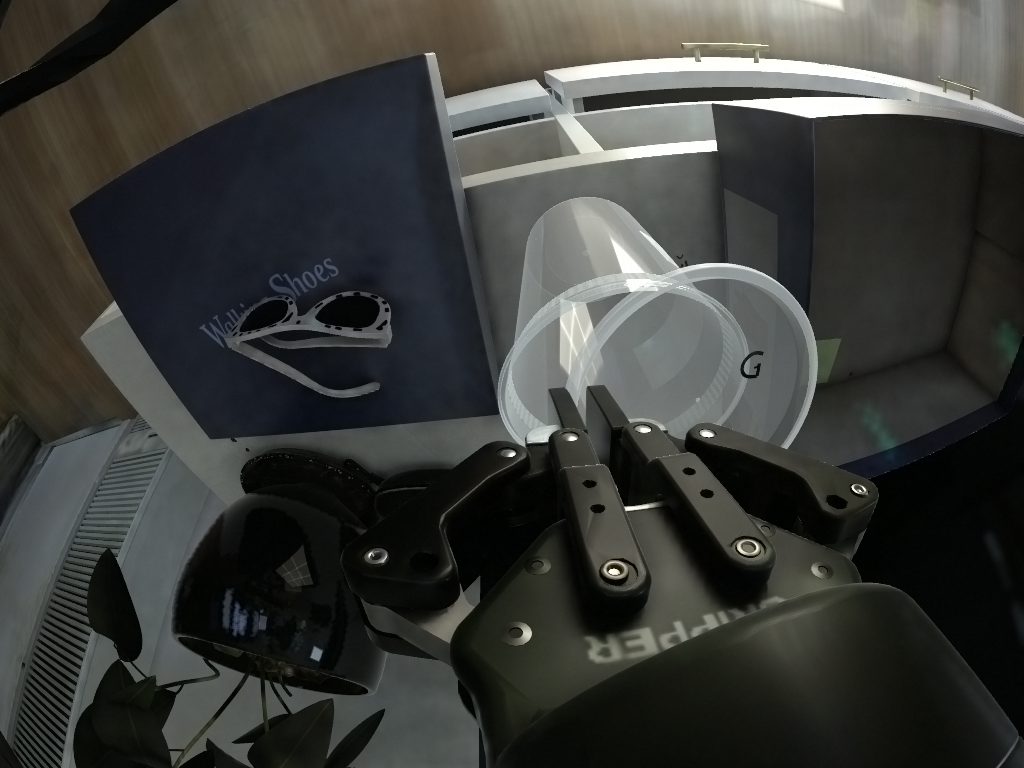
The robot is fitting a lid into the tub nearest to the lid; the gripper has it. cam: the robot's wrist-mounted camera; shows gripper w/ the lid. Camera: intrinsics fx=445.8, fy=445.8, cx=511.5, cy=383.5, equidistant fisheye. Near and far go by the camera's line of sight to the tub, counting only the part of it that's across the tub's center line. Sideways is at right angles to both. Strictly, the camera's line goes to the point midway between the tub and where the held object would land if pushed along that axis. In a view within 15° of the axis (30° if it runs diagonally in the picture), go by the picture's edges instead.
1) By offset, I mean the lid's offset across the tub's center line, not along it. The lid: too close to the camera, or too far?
Too close
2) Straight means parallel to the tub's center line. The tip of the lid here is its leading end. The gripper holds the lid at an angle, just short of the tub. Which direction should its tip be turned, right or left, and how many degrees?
Right, 9 degrees
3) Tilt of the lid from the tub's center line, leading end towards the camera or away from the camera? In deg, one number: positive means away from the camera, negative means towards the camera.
+13
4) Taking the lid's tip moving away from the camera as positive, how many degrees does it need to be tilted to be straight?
-13°
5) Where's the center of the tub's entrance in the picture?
[628, 396]
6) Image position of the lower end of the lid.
[697, 399]
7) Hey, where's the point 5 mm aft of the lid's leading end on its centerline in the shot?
[702, 405]
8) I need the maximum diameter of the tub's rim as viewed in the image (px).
242 px
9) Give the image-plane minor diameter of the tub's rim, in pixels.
170 px
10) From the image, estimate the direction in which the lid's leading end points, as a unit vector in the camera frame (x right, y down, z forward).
[-0.05, -0.46, 0.89]
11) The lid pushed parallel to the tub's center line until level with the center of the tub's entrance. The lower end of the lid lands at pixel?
[685, 372]
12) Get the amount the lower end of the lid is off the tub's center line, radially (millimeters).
28 mm
